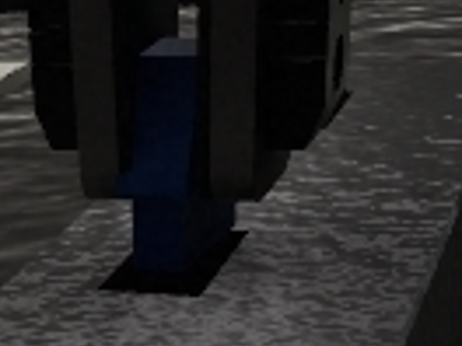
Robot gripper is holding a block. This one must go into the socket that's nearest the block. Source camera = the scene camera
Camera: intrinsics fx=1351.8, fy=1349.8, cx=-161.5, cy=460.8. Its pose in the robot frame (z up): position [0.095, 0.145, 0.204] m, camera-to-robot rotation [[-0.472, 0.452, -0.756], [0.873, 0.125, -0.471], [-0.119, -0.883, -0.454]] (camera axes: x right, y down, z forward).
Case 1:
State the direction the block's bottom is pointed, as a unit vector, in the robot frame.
[-0.01, 0.02, -1.00]
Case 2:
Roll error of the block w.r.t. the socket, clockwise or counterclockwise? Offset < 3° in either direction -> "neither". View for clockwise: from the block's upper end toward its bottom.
Clockwise
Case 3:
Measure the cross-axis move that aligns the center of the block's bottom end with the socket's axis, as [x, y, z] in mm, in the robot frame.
[3.6, -0.4, 0.0]
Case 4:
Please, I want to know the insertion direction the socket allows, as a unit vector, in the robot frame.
[0.00, 0.00, -1.00]
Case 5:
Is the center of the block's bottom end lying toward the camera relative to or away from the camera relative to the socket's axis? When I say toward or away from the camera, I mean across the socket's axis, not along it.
Away
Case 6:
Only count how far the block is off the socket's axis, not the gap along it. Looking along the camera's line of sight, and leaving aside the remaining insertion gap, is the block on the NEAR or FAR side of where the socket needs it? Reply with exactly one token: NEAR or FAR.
FAR
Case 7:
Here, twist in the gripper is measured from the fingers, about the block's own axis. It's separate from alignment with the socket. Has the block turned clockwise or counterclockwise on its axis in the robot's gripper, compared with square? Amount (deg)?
Clockwise, 7°
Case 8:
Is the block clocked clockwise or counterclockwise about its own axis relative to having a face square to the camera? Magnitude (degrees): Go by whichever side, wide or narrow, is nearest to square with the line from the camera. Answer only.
Clockwise, 23°
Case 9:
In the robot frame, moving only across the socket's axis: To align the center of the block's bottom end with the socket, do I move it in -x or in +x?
+x
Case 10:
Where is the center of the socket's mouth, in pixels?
(175, 259)
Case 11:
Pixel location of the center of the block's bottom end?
(186, 246)
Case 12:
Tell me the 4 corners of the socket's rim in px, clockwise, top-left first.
(154, 227), (249, 231), (199, 297), (95, 290)
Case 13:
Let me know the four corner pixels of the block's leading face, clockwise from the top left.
(133, 268), (190, 221), (236, 225), (182, 272)
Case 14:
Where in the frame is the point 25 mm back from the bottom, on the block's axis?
(182, 50)
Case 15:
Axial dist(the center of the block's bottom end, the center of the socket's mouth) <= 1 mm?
Yes
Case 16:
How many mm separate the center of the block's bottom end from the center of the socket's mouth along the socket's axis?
0.6 mm
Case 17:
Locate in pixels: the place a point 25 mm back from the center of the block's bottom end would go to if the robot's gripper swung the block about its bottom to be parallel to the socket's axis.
(186, 49)
